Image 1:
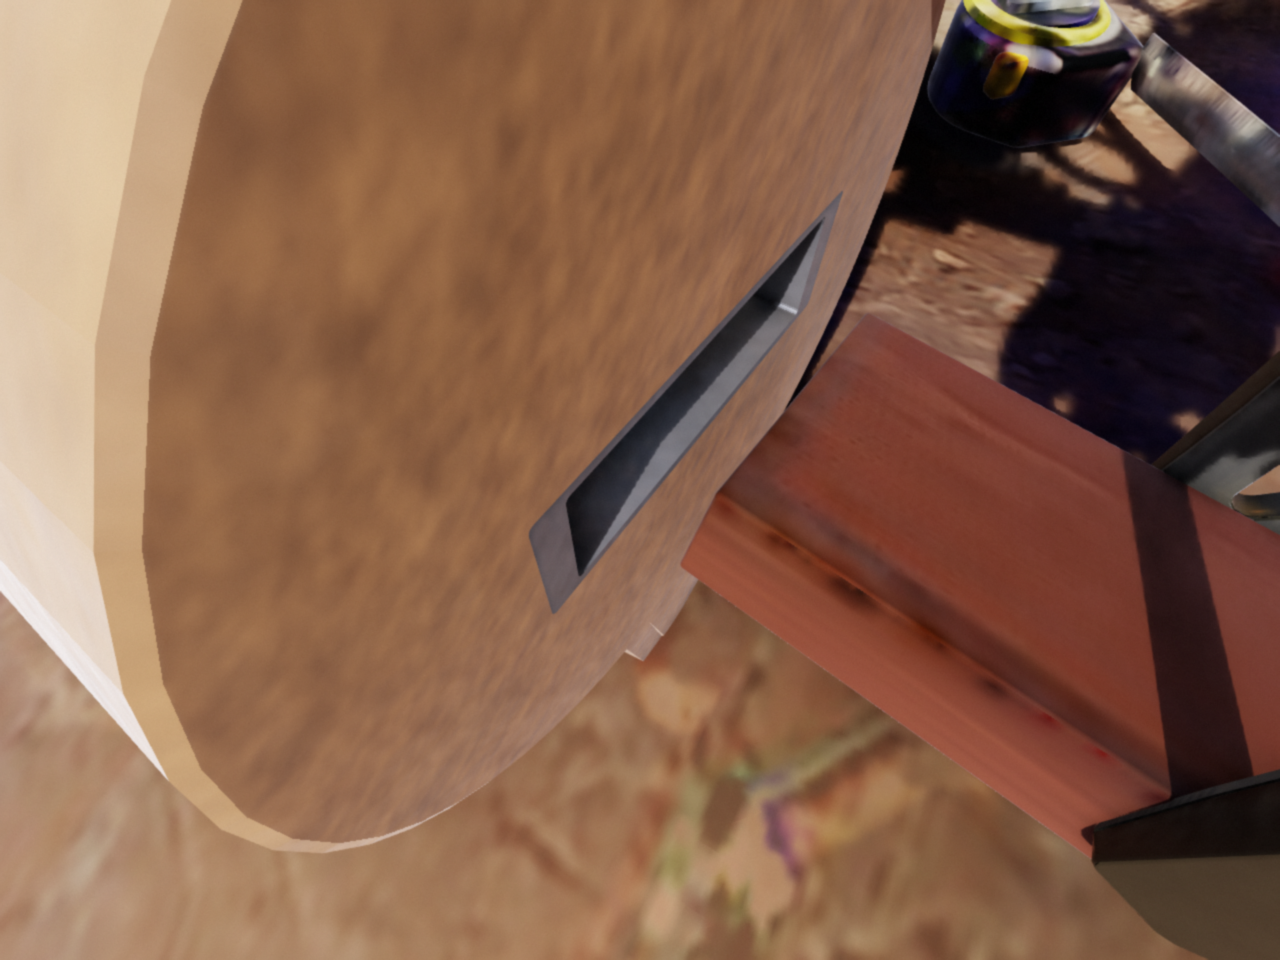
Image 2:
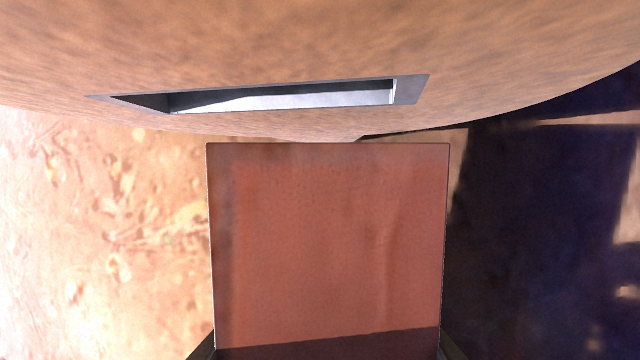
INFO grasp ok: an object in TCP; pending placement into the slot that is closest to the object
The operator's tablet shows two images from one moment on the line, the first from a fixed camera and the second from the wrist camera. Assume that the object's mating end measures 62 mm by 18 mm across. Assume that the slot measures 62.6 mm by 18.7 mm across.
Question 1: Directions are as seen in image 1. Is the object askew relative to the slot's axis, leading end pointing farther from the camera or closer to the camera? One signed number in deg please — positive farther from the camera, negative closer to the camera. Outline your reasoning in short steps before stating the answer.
If it were straight, the object would be seen about 81° from end-on
It's seen about 85° from end-on
Its back end leans 85 - 81 = 4° farther from the camera, so its leading end points closer to the camera
Answer: -4

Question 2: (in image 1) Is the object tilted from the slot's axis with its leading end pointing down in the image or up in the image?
up

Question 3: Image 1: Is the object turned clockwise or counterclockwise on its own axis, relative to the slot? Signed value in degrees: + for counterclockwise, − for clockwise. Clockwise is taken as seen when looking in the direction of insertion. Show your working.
Across its leading end, its midline runs from [764, 456] to [807, 382]
Matched to the slot, that would run from [768, 451] to [802, 388]
So it's rolled about 12° clockwise
Answer: -12

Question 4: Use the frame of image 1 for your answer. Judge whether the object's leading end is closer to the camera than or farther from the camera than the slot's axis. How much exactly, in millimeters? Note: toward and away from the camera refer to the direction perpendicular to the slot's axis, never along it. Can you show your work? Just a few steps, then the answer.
Image 1: leading end at [784, 422], slot at [713, 381]
Image 2: leading end at [326, 142], slot at [255, 100]
Let g be the gap along the axis, d the offset away from image 1's camera, and s the offset downward in image 1
s ≈ 0.8 mm
In image 1 it looks 14.0 mm out along the axis: 0.96 g + 0.28 d = 14.0
In image 2 it looks 19.4 mm across the axis (right is positive): 0.91 d - 0.41 s = 19.4
Solving: g = 8.3 mm, d = 21.7 mm
Answer: 21.7 mm farther

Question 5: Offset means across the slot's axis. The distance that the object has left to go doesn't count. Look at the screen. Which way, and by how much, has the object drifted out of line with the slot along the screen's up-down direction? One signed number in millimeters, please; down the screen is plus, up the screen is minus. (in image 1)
+0.8 mm
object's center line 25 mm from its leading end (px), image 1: [918, 504]
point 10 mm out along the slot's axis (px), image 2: [255, 143]
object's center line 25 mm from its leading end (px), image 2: [326, 228]
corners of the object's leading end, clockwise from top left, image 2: [203, 142], [452, 142], [426, 142], [227, 142]
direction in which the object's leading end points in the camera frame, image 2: [0.00, -0.99, -0.13]
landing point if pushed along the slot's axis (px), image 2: [327, 113]
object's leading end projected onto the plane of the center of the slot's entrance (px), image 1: [742, 401]
